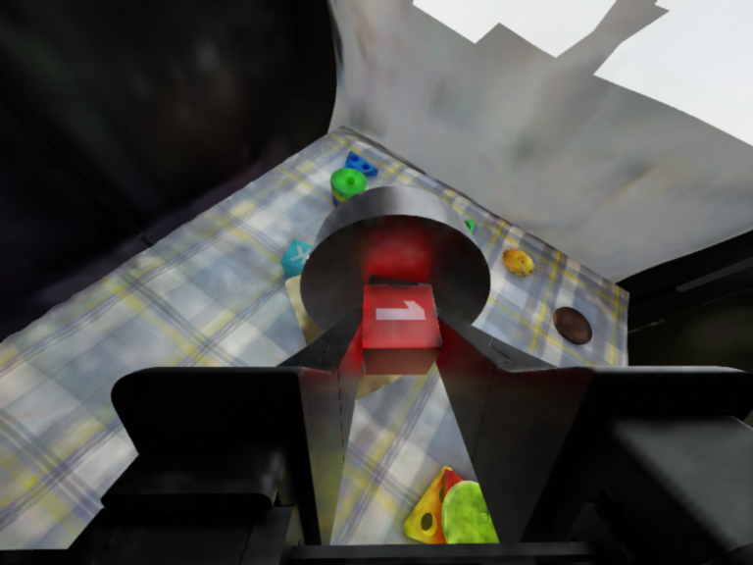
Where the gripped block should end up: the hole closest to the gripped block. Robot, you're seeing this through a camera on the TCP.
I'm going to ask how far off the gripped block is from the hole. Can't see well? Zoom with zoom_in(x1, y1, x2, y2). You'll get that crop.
zoom_in(290, 230, 440, 380)
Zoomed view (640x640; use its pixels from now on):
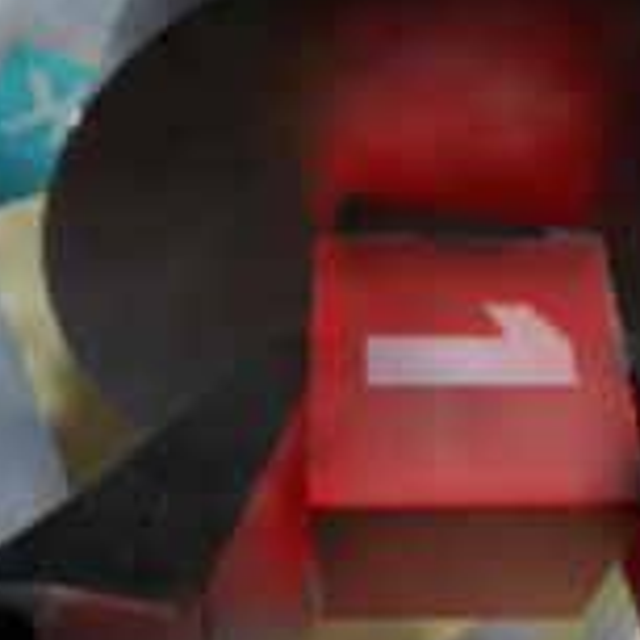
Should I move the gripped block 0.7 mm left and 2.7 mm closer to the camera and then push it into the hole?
No. That move goes the wrong way. Swing the gripped block's back end 11° closer to the camera, pivoting on its leading end. Turn it 11° clockwise, as seen from its back end. Move the gripped block 0.7 mm left and 2.7 mm farther from the camera. Then slide it straight in.
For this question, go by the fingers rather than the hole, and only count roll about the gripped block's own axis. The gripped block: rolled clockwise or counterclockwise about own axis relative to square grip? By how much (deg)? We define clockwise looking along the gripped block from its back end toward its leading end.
0°
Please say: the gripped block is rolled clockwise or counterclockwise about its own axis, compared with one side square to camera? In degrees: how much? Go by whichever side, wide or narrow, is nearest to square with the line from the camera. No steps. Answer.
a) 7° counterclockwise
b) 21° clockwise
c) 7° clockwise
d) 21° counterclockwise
c
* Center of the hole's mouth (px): [441, 311]
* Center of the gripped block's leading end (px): [448, 317]
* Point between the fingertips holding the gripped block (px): [434, 377]
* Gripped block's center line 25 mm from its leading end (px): [462, 528]
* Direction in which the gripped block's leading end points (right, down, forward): [-0.01, -0.78, 0.63]
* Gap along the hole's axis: 3.5 mm
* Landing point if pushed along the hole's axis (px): [446, 295]
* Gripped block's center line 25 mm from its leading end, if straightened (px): [459, 505]
